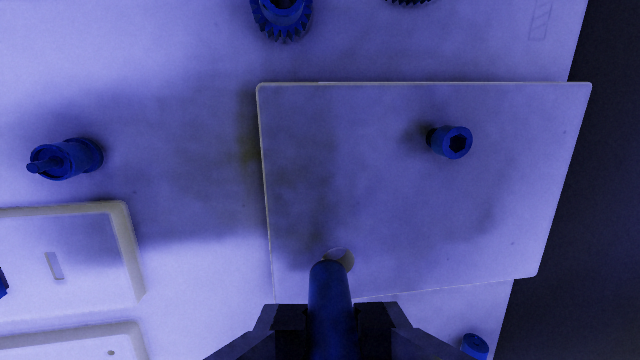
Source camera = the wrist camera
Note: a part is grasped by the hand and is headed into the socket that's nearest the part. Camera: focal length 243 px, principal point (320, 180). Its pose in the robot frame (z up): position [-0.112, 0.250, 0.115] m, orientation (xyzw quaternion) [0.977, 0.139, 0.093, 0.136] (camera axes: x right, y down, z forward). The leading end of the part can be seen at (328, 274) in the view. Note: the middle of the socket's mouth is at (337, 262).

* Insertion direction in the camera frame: [-0.14, -0.29, 0.95]

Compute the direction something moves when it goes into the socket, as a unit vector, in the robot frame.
[0.00, 0.00, -1.00]

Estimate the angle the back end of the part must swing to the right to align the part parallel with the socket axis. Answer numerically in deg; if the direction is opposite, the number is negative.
+8

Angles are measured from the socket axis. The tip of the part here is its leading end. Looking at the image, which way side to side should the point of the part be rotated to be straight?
Left

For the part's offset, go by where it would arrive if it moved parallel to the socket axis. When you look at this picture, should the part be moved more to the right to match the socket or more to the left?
right

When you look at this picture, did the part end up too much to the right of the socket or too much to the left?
left

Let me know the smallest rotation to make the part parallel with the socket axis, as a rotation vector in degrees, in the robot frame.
[-2, 8, 0]

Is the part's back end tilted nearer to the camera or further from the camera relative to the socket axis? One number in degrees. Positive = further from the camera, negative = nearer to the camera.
-3

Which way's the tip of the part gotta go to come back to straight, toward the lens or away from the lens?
Toward

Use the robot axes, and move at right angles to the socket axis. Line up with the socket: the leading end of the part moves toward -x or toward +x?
+x
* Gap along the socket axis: 12 mm

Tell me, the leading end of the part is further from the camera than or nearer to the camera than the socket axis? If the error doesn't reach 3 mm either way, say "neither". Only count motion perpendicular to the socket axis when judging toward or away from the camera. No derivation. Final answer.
Nearer

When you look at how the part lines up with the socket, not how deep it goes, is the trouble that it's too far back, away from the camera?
No
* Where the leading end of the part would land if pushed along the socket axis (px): (323, 257)
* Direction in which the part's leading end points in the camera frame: [0.00, -0.29, 0.96]
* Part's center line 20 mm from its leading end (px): (329, 311)
